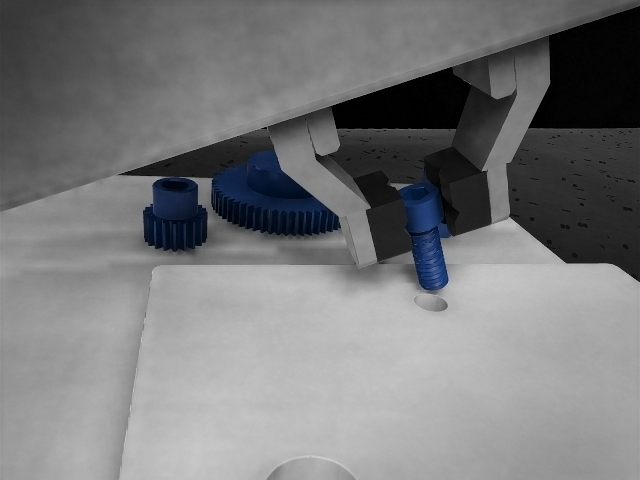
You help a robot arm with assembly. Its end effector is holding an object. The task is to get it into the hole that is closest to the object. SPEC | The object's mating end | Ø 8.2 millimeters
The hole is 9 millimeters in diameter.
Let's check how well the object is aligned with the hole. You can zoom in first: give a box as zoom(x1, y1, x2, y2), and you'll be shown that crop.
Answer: zoom(360, 170, 510, 320)
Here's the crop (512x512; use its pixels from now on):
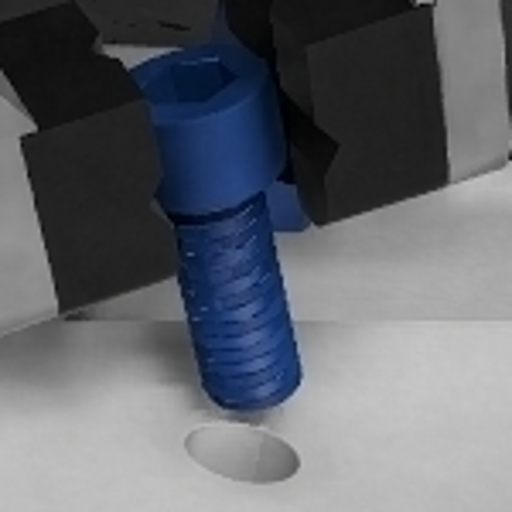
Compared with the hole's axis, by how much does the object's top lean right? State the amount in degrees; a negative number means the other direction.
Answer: -20
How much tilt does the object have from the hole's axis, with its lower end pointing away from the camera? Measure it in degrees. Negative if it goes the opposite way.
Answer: 10
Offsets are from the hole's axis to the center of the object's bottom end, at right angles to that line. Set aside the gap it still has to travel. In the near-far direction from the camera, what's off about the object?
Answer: It's too far from the camera.
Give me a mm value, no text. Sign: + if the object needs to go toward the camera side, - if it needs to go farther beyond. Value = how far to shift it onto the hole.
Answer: 7.0
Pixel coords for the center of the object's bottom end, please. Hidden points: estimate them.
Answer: (252, 382)
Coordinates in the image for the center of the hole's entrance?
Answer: (242, 450)
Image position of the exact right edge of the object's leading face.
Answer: (303, 379)
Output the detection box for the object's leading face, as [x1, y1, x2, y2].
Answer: [203, 353, 302, 412]
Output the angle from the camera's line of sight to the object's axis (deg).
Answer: 55°
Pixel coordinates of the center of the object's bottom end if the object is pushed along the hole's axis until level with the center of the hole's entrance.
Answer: (247, 409)
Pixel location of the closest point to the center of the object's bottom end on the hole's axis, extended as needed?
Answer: (248, 422)
